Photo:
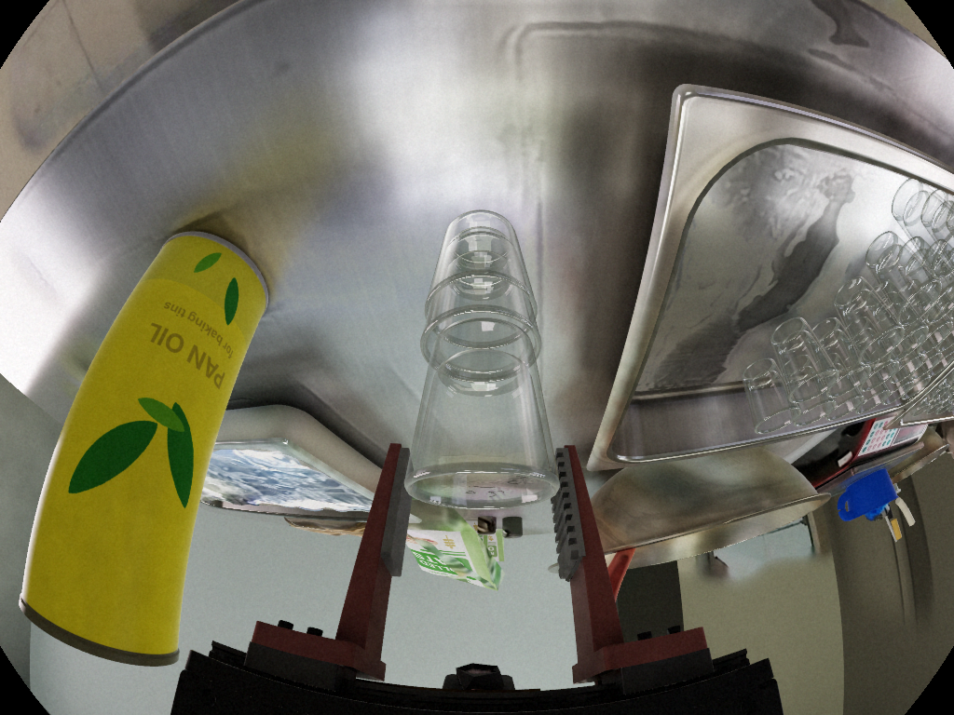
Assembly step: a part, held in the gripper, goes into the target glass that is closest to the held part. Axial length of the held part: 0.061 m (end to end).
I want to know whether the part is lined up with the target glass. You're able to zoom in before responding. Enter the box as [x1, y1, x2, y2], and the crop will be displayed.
[320, 230, 620, 530]
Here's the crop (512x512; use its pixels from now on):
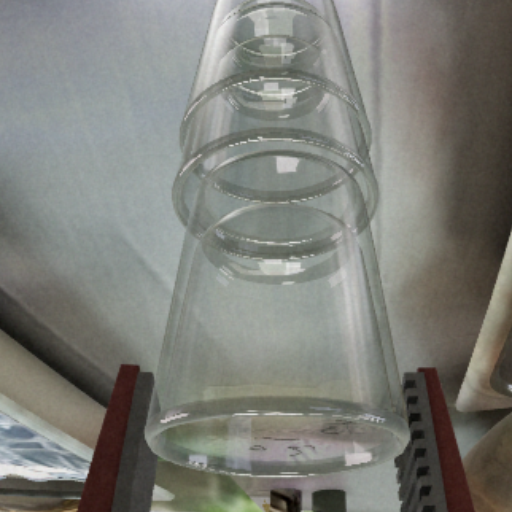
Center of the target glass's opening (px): (275, 207)
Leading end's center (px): (278, 200)
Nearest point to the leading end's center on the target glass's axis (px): (275, 217)
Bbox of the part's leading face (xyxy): [195, 145, 361, 245]
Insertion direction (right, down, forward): [0.00, -0.81, 0.59]
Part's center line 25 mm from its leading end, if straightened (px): (279, 292)
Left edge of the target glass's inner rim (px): (179, 207)
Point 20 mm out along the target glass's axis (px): (275, 276)
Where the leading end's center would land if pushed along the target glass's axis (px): (278, 190)
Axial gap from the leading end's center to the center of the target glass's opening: 3.1 mm
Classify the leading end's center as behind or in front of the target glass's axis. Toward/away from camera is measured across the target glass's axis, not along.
In front
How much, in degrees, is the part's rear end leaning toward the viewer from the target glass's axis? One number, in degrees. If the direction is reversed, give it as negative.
-1
